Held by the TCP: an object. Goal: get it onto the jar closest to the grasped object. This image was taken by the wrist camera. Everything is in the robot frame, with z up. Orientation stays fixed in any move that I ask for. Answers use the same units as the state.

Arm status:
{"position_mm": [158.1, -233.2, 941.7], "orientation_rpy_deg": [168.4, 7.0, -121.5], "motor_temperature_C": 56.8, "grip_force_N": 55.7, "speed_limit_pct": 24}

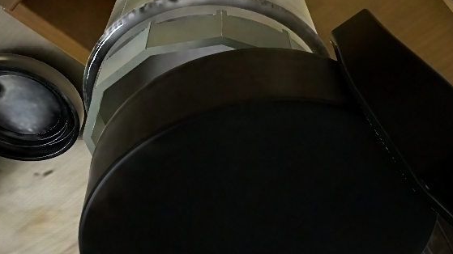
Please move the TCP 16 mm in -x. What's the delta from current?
[-16.0, 0.0, 0.0]

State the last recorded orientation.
[168.4, 7.0, -121.5]
